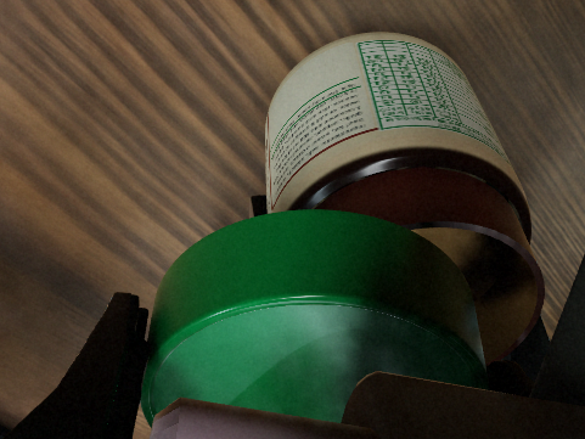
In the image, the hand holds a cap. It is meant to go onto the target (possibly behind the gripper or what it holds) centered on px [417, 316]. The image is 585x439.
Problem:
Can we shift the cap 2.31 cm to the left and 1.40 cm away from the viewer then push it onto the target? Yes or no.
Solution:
No. That move goes the wrong way. Tilt the cap's back end 5 degrees to the right, pivoting on its leading end. Move the cap 2.31 cm to the right and 1.40 cm away from the viewer. Then guide it straight on.
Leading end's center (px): x=313, y=327
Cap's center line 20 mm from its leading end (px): x=313, y=409
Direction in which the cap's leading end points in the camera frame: [0.02, -0.69, 0.73]
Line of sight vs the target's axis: 50 degrees
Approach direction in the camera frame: [-0.06, -0.67, 0.74]
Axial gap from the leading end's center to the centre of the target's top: 0.97 cm
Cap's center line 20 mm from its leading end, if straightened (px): x=321, y=407
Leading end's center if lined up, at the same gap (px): x=425, y=349
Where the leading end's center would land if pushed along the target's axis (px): x=309, y=293
